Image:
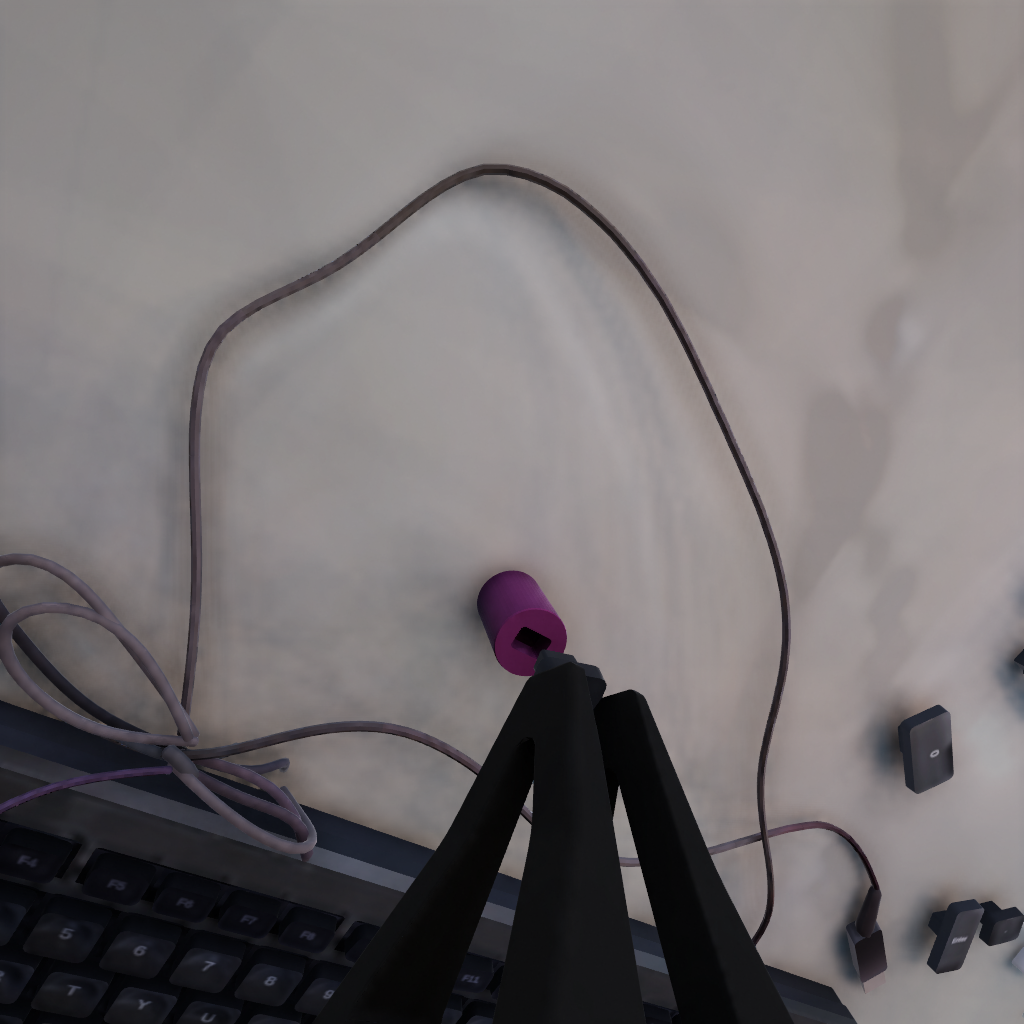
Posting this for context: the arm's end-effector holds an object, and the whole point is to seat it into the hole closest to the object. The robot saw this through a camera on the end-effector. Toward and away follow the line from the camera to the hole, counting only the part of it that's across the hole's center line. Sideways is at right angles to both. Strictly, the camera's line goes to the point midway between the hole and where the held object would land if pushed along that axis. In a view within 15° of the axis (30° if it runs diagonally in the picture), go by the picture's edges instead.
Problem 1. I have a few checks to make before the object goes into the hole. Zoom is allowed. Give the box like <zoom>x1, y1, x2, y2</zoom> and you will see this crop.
<zoom>440, 550, 620, 730</zoom>
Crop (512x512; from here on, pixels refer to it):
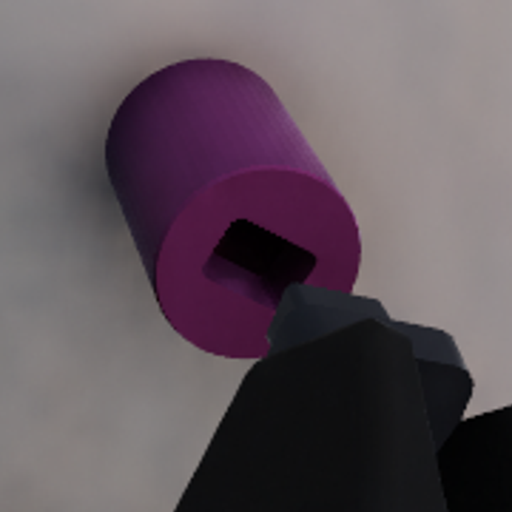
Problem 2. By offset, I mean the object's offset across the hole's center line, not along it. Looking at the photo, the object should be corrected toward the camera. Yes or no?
No
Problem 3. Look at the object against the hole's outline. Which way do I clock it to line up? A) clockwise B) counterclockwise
A
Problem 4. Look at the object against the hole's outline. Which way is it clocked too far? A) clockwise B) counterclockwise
B
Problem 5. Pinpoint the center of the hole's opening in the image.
(259, 265)
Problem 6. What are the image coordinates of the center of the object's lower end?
(324, 320)
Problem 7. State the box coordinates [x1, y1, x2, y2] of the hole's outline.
[197, 215, 321, 314]
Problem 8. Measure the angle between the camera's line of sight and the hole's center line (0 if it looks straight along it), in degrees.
33°
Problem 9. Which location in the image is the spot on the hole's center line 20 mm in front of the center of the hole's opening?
(321, 384)
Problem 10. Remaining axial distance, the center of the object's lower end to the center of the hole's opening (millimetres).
24.9 mm
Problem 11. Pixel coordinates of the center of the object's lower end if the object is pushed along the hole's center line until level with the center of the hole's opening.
(246, 179)
